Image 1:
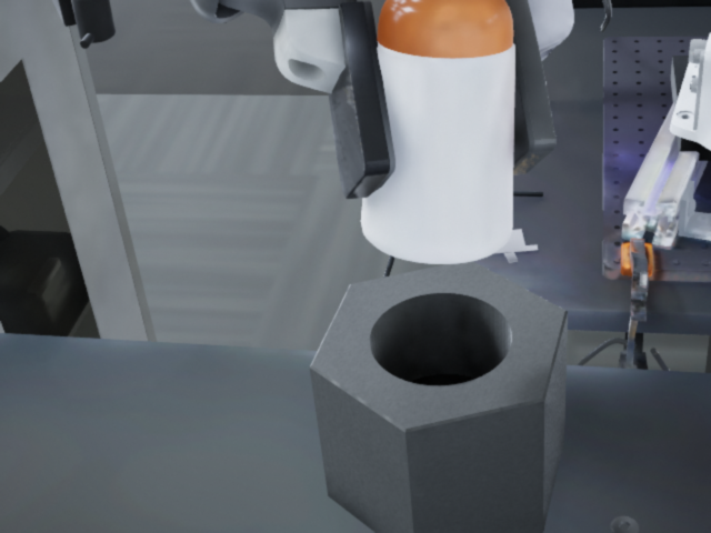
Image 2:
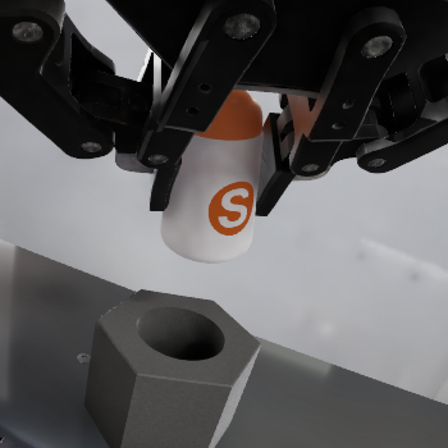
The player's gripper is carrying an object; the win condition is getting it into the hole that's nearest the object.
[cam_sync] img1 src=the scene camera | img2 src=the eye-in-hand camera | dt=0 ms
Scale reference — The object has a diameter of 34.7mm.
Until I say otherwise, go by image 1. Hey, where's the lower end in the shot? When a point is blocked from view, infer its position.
[435, 237]

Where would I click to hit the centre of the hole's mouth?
[440, 337]

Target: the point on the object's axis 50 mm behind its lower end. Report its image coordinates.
[445, 22]

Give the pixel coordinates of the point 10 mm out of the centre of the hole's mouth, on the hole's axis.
[438, 306]

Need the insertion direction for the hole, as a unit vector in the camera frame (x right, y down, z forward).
[0.09, 0.80, 0.60]

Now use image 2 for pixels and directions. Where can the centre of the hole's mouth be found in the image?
[181, 331]

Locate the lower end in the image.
[205, 239]

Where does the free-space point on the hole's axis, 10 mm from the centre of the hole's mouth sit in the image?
[186, 311]

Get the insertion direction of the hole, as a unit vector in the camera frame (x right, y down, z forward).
[-0.17, 0.88, 0.45]

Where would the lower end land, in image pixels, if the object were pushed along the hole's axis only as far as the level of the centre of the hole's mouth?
[184, 321]

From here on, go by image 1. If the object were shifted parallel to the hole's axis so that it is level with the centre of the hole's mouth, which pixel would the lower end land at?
[442, 359]

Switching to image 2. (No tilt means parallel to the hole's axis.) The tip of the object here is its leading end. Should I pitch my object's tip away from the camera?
No.

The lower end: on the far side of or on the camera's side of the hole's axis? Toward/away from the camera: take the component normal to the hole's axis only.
Far side

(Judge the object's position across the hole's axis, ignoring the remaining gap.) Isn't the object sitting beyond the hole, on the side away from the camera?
Yes

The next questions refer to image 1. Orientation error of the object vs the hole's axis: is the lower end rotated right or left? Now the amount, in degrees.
Left, 5°
